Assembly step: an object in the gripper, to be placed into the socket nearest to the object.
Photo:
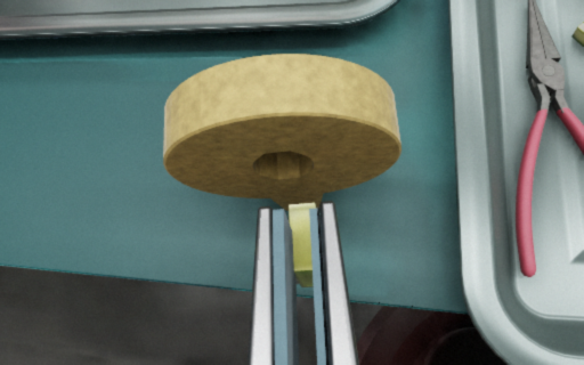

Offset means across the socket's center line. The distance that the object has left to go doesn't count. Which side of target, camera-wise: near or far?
Far.
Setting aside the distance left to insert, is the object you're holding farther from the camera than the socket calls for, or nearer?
Farther
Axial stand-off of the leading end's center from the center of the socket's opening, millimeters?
17 mm
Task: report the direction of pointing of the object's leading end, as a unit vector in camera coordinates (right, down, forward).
[-0.04, -0.92, 0.39]
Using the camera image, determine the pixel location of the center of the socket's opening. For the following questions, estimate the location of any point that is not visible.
x=283, y=166
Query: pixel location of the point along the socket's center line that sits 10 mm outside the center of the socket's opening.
x=285, y=195
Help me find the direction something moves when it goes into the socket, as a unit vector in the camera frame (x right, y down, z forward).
[-0.06, -0.95, 0.31]
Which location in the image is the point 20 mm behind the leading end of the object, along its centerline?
x=309, y=278
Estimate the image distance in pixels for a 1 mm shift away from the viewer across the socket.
1.0
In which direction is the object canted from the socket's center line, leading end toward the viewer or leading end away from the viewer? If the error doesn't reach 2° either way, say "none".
away
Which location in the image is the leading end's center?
x=306, y=216
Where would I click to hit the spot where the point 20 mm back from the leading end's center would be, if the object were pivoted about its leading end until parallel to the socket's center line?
x=310, y=279
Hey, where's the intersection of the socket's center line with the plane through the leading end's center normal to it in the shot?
x=286, y=216
